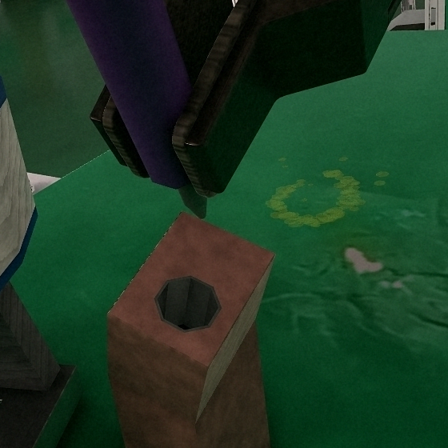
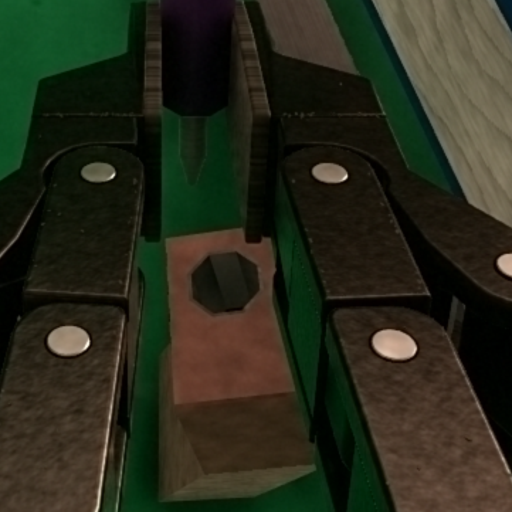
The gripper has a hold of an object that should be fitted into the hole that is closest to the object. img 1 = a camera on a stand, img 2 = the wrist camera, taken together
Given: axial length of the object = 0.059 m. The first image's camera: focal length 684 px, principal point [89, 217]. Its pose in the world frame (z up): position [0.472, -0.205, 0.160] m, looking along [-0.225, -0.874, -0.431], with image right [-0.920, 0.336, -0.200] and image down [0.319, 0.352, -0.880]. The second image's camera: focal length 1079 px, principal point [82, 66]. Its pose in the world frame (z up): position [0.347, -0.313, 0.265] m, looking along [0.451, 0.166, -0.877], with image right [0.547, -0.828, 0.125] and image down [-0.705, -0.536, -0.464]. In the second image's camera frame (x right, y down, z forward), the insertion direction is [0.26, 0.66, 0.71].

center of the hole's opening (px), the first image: [187, 303]
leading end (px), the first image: [202, 215]
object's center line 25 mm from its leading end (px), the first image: [168, 131]
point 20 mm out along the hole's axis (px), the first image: [196, 250]
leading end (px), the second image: [191, 182]
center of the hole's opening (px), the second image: [225, 281]
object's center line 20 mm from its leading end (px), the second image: [194, 82]
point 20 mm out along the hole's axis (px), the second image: [205, 222]
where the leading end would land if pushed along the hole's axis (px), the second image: [223, 280]
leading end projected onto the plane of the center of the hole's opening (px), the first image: [187, 304]
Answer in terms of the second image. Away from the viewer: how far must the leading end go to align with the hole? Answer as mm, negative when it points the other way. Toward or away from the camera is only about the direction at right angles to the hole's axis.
-0.4
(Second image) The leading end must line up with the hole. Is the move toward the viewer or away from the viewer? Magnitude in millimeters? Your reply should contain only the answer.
0.4 mm toward
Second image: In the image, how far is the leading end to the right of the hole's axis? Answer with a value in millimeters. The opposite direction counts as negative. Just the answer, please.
-0.1
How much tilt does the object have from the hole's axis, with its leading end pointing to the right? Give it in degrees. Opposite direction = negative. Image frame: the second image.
-15
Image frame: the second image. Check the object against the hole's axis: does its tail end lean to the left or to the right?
right
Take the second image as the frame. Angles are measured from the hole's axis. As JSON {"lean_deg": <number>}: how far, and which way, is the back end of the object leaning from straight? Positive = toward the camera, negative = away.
{"lean_deg": -12}
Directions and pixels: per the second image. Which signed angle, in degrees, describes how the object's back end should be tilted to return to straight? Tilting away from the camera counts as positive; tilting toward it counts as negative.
-12°
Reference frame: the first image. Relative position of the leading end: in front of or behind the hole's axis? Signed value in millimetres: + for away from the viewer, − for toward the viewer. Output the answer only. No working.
-0.4
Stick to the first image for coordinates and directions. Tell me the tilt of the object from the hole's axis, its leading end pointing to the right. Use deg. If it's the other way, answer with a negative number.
17
